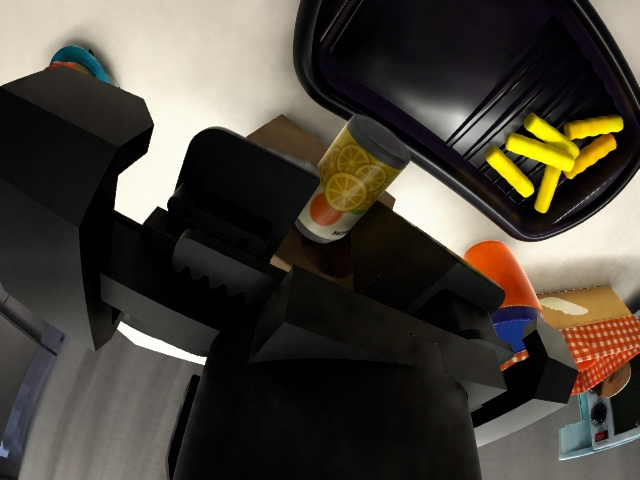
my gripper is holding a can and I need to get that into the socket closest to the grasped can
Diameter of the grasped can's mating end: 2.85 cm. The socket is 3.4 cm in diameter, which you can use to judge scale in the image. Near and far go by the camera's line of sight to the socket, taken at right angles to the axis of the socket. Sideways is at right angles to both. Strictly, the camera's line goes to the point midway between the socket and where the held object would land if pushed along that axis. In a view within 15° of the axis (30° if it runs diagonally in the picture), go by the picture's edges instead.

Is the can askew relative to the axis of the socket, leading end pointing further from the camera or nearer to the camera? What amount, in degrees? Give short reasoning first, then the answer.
If it were straight, the can would be seen about 48° from end-on
It's seen about 53° from end-on
Its back end leans 53 - 48 = 5° further from the camera, so its leading end points nearer to the camera
Answer: 5° nearer
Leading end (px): (314, 223)
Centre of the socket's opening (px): (331, 246)
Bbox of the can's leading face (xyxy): [291, 204, 336, 244]
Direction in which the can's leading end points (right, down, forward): [-0.50, 0.59, 0.63]
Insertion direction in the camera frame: [-0.48, 0.53, 0.70]
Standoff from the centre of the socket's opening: 7.2 mm
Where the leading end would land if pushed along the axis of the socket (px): (307, 231)
